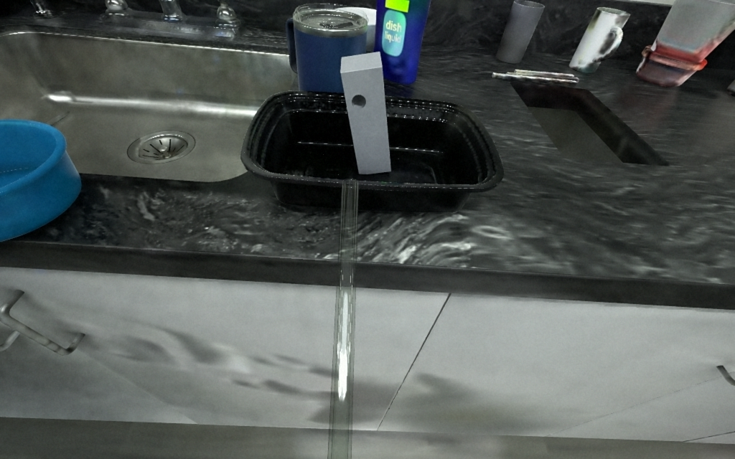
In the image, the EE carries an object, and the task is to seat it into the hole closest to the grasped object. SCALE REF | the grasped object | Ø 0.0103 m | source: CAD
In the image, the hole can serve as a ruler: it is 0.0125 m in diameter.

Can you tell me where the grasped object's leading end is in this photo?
(350, 182)
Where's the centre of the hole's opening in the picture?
(358, 101)
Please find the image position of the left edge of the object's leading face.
(341, 182)
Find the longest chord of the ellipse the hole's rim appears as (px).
14
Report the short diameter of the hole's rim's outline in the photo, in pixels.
14
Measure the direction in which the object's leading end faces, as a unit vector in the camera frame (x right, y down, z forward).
[0.01, -0.92, 0.39]
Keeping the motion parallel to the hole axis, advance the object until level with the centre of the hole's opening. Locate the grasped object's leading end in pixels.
(351, 99)
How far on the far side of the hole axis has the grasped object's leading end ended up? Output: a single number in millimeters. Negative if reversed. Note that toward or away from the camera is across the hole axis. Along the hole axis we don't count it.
-2
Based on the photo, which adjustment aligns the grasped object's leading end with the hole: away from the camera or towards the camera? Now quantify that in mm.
2 mm away
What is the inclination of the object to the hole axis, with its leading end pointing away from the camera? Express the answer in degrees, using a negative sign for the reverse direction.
-20
